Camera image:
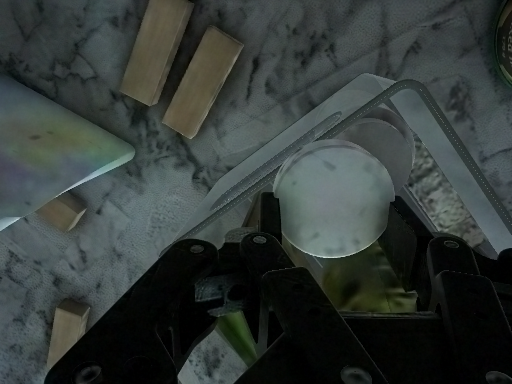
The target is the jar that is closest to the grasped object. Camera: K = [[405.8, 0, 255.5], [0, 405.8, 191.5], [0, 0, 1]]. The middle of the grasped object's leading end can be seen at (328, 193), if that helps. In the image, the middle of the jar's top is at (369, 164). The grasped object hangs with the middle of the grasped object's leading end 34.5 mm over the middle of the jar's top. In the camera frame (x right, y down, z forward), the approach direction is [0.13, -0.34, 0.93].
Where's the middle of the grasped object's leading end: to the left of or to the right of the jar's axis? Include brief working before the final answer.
Leading end at (328, 193), jar at (369, 164)
Gap along the axis ≈ 34.5 mm
Pushed straight on, it lands at (325, 169)
Its miss has a component of 43.0 px left
Scale that way ≈ 2.09 px/mm
Offset = 43.0 / 2.09 = 20.6 mm
Answer: left
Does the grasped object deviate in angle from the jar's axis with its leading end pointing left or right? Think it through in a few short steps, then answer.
Leading end at (328, 193)
10 mm back along its center line: (332, 201)
If it were straight, that would be at (329, 202)
The difference has a component of 3.3 px right
At about 2.57 px/mm, that's 3.3 / 2.57 = 1.3 mm
Its tail end leans asin(1.3 / 10) = 7° that way, so its leading end points left
Answer: left
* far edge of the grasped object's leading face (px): (343, 242)
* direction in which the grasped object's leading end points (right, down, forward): [0.01, -0.29, 0.96]
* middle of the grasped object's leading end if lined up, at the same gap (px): (380, 187)
